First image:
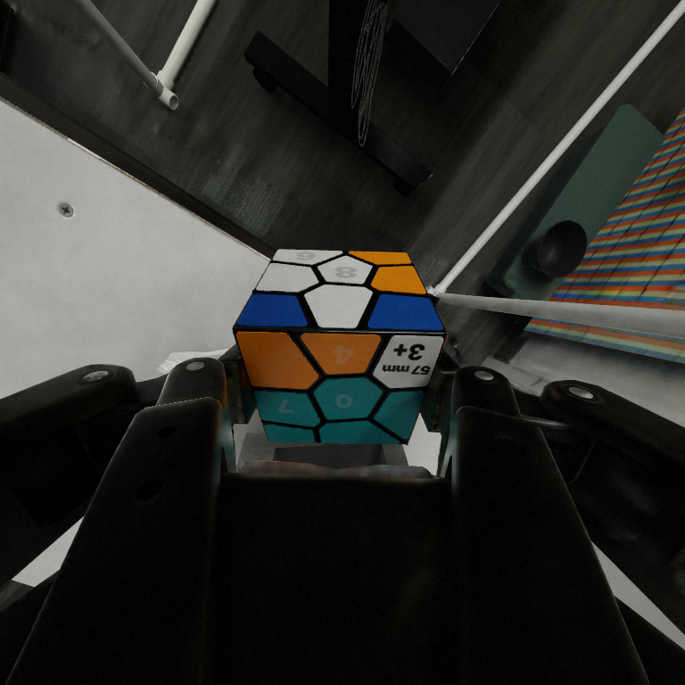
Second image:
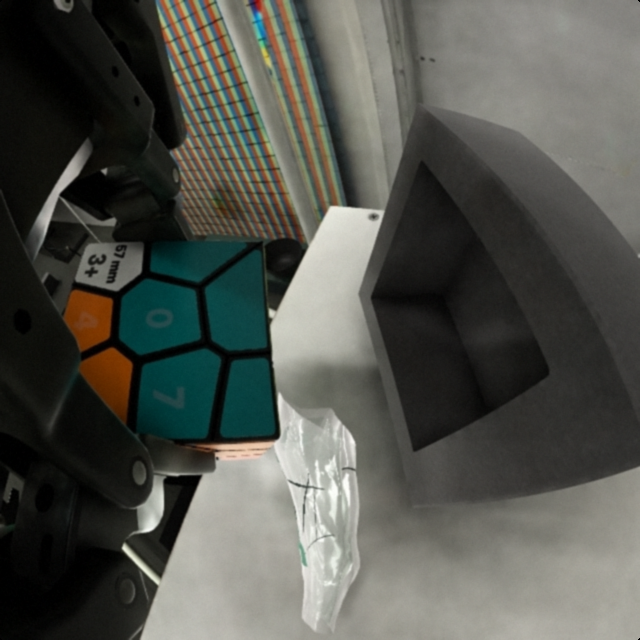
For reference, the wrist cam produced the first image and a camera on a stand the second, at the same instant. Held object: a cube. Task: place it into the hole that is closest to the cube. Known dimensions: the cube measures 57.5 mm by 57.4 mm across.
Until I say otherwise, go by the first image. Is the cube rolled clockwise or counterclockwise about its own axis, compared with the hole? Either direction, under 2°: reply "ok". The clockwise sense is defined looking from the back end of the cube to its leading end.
Clockwise

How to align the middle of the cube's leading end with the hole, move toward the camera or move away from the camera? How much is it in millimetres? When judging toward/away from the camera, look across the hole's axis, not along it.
Toward, 29.4 mm

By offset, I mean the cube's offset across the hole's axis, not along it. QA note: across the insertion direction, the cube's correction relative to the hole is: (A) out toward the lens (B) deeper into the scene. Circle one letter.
A

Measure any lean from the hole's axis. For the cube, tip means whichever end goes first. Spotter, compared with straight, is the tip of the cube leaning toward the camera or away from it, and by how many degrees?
Away from the camera, 8°

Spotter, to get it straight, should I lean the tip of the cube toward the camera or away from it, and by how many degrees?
Toward the camera, 8°
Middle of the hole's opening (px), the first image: (331, 501)
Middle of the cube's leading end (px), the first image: (339, 389)
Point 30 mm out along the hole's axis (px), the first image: (330, 463)
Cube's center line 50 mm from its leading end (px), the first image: (341, 299)
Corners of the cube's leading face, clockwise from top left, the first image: (290, 348), (390, 351), (409, 446), (266, 443)
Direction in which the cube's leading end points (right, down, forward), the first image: [-0.02, 0.77, 0.64]
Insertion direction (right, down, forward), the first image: [-0.02, 0.85, 0.53]
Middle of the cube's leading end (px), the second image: (260, 364)
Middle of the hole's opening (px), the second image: (424, 319)
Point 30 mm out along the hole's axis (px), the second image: (317, 328)
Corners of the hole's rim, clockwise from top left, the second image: (421, 158), (551, 373), (413, 452), (370, 297)
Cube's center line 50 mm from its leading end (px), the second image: (115, 365)
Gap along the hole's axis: 45.3 mm
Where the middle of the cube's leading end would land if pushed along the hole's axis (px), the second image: (389, 352)
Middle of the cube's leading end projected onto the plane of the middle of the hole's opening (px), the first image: (338, 447)
